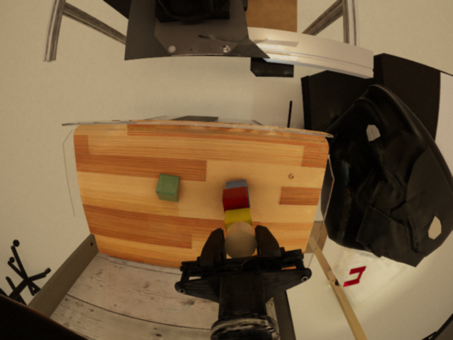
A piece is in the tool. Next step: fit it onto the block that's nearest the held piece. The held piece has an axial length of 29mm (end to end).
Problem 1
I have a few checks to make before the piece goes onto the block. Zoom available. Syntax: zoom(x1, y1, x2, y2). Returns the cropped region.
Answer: zoom(200, 200, 300, 300)
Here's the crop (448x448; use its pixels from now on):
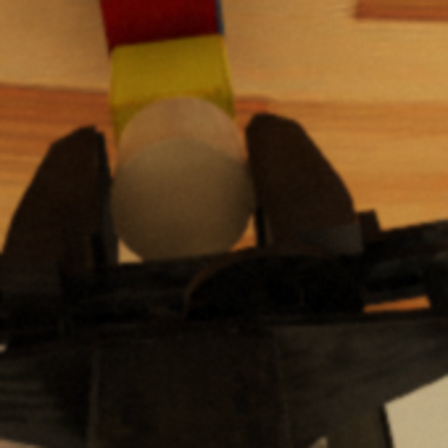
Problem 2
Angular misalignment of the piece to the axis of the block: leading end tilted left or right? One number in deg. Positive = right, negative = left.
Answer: 2
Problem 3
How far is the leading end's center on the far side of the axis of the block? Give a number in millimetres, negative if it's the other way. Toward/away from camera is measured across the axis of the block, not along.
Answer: -2.8
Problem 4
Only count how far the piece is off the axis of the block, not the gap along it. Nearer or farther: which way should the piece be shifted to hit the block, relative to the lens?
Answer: Farther
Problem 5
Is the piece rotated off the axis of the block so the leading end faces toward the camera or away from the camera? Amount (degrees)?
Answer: away, 14°
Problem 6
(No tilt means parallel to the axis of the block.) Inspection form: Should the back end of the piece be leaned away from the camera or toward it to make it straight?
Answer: The back end should be leaned 14° away from the camera.
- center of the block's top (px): (178, 149)
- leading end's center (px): (181, 156)
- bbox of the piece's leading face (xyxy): [117, 96, 244, 213]
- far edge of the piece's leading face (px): (185, 213)
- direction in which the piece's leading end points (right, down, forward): [0.06, -0.06, 1.00]
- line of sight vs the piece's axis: 21°
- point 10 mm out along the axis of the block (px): (180, 173)
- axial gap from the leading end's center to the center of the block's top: 6.9 mm
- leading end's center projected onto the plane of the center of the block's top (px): (179, 139)
